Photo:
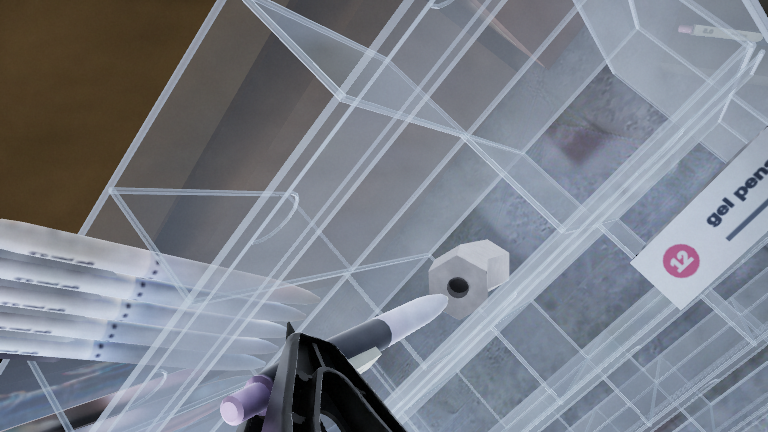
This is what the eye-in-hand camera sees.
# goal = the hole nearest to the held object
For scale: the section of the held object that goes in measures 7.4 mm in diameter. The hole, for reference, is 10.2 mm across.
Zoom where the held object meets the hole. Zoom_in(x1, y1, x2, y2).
zoom_in(410, 250, 510, 350)
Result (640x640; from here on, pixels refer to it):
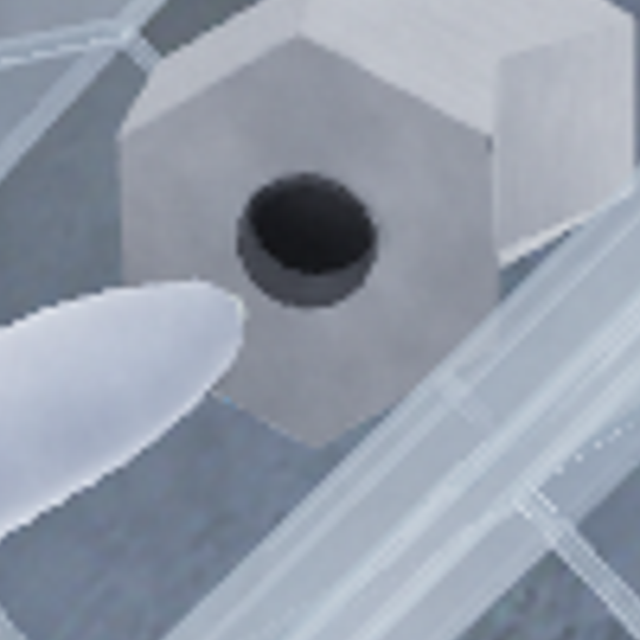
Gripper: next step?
Swing the held object's rear end 13 deg to the right and 4 deg toward the bottom of the picture, pivoting on its leading end. Move the held object 4.7 mm to the right and 2.2 mm toward the top of the picture. Then push it straight in.
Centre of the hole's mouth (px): (306, 241)
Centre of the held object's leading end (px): (226, 311)
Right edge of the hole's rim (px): (377, 244)
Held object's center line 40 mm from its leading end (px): (19, 418)
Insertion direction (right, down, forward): [0.19, -0.10, 0.98]
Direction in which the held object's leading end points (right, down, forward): [0.41, -0.02, 0.91]
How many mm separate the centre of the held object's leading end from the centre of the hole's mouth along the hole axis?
Can't tell exactly when looking along the axis: about 8 to 36 mm. A side view would help.
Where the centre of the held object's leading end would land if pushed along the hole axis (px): (241, 267)
